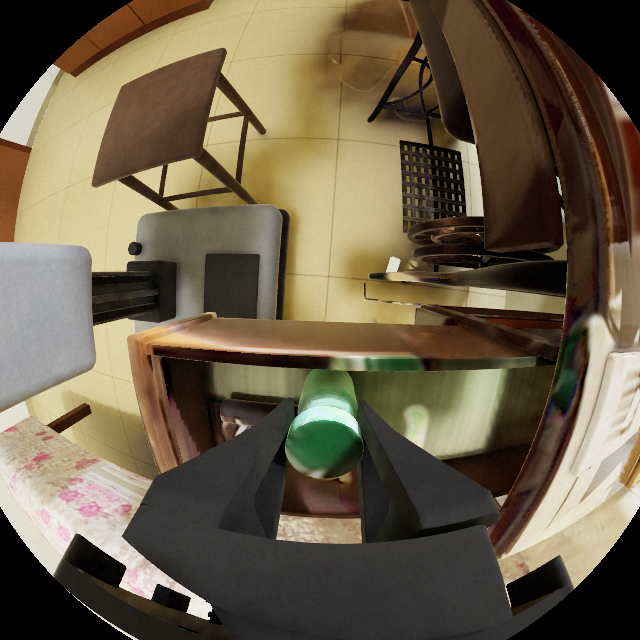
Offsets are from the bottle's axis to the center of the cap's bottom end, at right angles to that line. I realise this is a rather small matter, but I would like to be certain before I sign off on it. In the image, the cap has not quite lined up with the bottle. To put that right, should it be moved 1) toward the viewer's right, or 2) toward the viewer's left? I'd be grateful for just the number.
1
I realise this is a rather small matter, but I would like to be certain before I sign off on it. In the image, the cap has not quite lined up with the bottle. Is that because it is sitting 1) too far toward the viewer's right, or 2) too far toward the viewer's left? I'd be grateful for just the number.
2
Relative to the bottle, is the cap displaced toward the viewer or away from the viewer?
Toward the viewer
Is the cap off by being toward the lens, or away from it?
Toward the lens, 2.1 mm.
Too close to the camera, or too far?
Too close.
